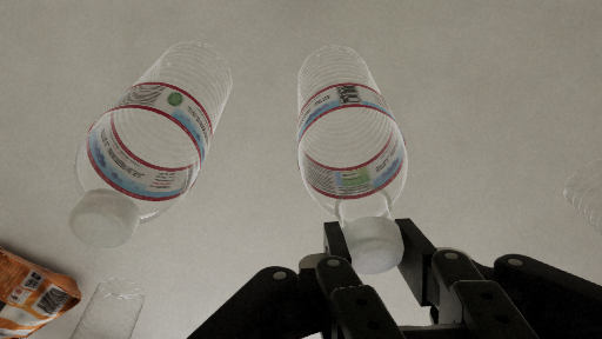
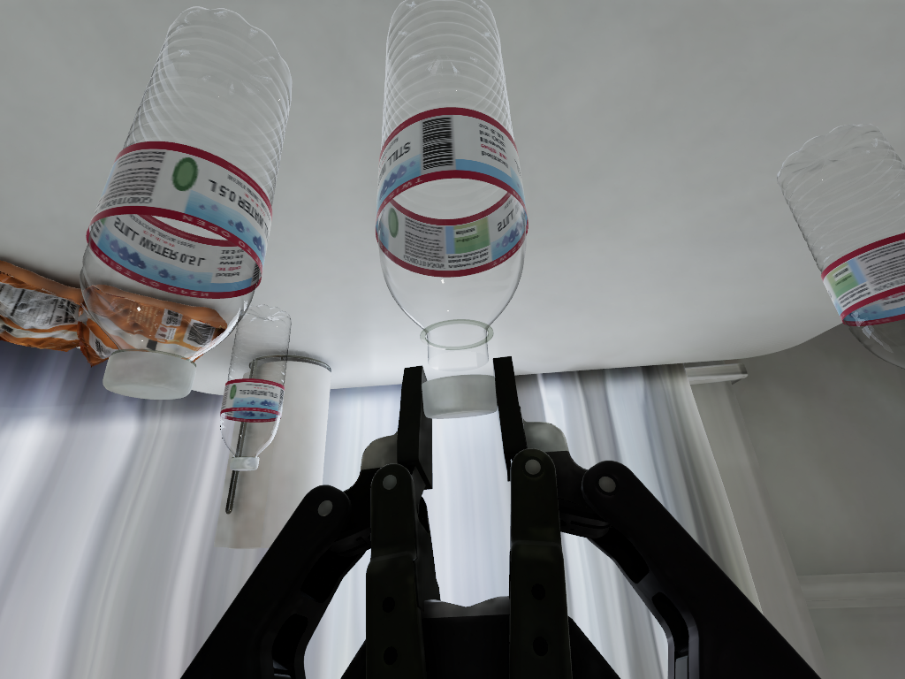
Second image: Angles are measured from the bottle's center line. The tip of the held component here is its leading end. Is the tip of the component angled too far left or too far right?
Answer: Too far left
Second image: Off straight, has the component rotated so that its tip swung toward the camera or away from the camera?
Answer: Toward the camera
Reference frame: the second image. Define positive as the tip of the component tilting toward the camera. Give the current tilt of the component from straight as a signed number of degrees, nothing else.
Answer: 6
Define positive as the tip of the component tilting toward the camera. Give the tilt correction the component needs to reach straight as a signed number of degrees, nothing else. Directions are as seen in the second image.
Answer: -6
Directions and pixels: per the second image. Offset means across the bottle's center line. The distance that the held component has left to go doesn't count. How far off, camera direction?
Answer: 2 mm too far from the camera.
